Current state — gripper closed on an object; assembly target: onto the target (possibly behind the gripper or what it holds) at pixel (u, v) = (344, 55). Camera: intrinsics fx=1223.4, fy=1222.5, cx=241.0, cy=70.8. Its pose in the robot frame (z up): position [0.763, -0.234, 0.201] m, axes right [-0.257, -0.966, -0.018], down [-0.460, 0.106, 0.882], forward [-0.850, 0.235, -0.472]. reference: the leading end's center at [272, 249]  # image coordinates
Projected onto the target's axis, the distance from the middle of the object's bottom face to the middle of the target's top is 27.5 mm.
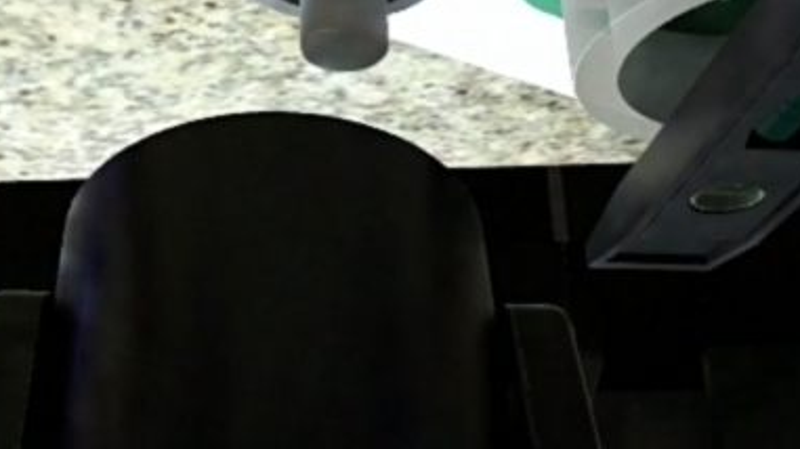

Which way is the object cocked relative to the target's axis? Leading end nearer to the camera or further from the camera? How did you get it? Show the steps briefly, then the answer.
If it were straight, the object would be seen about 70° from end-on
It's seen about 54° from end-on
Its rear end leans 70 - 54 = 16° nearer to the camera, so its leading end points further from the camera
So: Further

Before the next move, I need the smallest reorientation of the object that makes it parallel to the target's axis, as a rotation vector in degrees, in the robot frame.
[-4, -16, 0]

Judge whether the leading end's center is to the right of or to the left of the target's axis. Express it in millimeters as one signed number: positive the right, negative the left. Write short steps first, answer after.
Leading end at [272, 249], target at [344, 55]
Gap along the axis ≈ 27.5 mm
Pushed straight on, it lands at [273, 55]
Its miss has a component of 70.7 px to the left
Scale that way ≈ 7.45 px/mm
Offset = 70.7 / 7.45 = 9.5 mm
So: -9.5

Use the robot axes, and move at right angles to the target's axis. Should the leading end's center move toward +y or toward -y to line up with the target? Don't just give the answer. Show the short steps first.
Move to the right ≈ 9.5 mm, along [-0.21, -0.98, 0.00]
Move further from the camera ≈ 0.3 mm, along [-0.98, 0.21, 0.00]
y: 9.5 × -0.98 + 0.3 × 0.21 = -9.2 mm
So: -y

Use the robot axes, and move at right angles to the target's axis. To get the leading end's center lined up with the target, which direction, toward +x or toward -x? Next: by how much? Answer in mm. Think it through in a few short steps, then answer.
Move to the right ≈ 9.5 mm, along [-0.21, -0.98, 0.00]
Move further from the camera ≈ 0.3 mm, along [-0.98, 0.21, 0.00]
x: 9.5 × -0.21 + 0.3 × -0.98 = -2.3 mm
So: -x, 2.3 mm

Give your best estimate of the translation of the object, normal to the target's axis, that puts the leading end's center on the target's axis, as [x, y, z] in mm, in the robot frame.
[-2.2, -9.2, 0.0]

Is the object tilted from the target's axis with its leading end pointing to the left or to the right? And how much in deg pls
Left, 1 degree

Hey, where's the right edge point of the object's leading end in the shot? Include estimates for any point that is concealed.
[481, 246]

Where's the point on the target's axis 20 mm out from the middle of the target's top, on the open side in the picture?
[348, 193]

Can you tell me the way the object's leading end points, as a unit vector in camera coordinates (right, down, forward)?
[0.02, -0.71, 0.70]

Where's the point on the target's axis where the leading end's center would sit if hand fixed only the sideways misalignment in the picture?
[349, 249]
